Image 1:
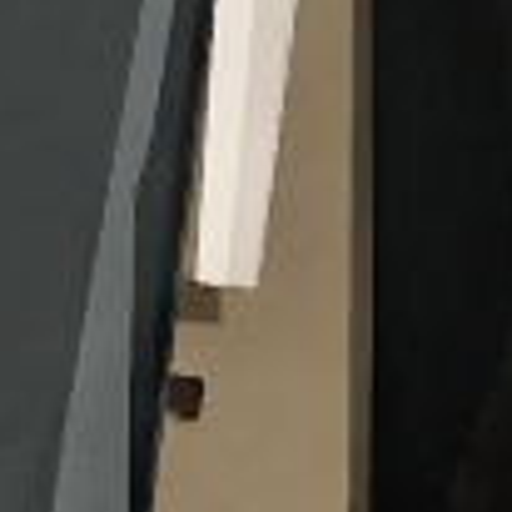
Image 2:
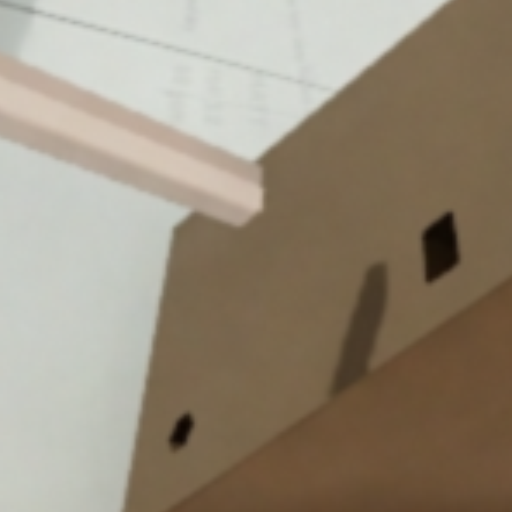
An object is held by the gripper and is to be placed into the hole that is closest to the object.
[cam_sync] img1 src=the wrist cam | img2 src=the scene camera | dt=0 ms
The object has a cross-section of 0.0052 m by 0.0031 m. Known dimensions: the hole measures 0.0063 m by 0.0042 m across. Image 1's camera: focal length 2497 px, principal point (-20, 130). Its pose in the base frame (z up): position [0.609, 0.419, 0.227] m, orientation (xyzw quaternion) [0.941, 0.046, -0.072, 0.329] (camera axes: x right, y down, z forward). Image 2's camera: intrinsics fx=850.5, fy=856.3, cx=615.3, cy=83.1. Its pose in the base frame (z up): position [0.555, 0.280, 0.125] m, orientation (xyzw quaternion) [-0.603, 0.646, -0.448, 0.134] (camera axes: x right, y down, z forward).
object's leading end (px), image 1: (228, 269)
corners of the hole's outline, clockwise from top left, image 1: (137, 367), (206, 378), (199, 423), (130, 412)
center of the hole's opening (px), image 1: (168, 395)
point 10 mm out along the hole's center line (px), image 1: (170, 364)
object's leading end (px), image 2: (252, 196)
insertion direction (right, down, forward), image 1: [0.05, 0.36, 0.93]
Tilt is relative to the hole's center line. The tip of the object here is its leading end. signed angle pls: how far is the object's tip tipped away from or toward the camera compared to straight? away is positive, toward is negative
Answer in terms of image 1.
-3°
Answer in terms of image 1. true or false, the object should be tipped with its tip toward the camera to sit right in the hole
false
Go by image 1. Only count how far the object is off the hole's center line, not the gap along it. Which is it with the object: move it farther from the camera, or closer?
Move it closer to the camera, 7.7 mm.
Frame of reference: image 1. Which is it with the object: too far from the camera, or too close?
Too far from the camera, 7.7 mm.
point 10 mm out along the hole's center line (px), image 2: (355, 203)
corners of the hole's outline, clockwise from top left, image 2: (421, 231), (453, 208), (459, 263), (426, 286)
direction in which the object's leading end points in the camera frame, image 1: [0.05, 0.41, 0.91]
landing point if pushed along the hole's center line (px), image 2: (379, 256)
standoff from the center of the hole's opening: 14.4 mm
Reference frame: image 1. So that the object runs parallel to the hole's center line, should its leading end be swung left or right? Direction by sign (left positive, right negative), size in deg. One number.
1
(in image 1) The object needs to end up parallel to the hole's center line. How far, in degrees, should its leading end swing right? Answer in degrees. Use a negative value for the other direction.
-1
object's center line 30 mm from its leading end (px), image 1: (243, 123)
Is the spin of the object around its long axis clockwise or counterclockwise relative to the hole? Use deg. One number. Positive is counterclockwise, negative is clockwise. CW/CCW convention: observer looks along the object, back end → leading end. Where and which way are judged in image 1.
-3
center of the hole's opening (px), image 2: (440, 246)
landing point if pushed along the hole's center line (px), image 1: (221, 318)
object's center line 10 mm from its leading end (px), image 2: (140, 150)
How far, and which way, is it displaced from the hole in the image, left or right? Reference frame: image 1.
4.1 mm right
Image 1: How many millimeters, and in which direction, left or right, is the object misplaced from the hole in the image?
4.1 mm, right
